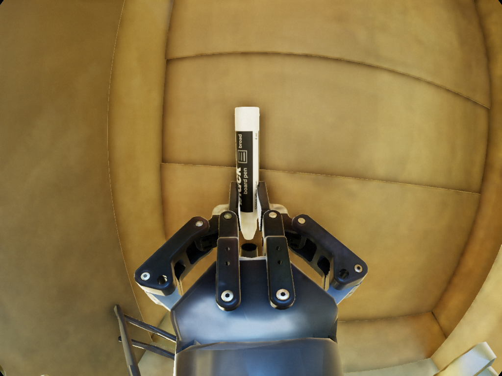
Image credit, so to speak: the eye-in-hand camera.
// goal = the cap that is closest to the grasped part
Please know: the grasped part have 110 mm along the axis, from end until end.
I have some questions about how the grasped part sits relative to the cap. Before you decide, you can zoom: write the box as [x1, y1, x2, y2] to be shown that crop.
[190, 170, 290, 270]
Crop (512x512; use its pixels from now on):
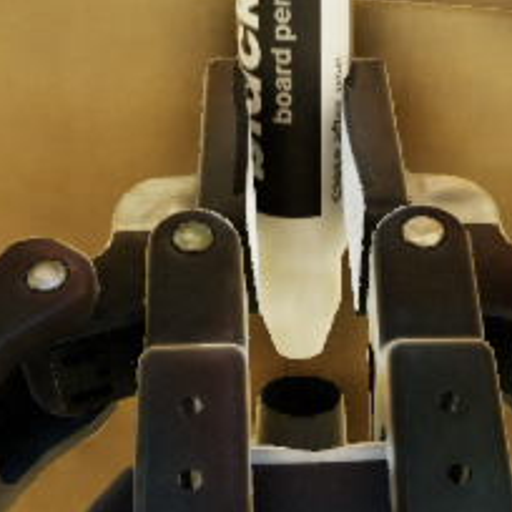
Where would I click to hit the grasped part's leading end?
(299, 346)
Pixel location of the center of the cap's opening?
(300, 396)
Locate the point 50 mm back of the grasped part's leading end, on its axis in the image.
(295, 70)
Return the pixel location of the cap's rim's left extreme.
(259, 396)
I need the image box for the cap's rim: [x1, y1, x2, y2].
[259, 376, 341, 417]
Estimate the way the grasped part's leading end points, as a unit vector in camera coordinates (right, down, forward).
[0.01, 0.95, 0.31]
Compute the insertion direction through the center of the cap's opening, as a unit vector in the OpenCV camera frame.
[-0.01, 0.97, 0.26]
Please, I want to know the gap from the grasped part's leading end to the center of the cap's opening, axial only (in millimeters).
11.4 mm
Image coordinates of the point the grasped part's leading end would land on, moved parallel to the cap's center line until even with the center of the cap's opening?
(299, 402)
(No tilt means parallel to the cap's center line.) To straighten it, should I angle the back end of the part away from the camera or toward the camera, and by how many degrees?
Away from the camera, 3 degrees
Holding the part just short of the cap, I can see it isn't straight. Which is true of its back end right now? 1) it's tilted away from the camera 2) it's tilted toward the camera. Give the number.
2
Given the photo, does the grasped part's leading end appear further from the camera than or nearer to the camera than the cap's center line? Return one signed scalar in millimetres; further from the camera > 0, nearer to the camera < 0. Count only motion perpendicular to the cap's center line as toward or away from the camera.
-2.0
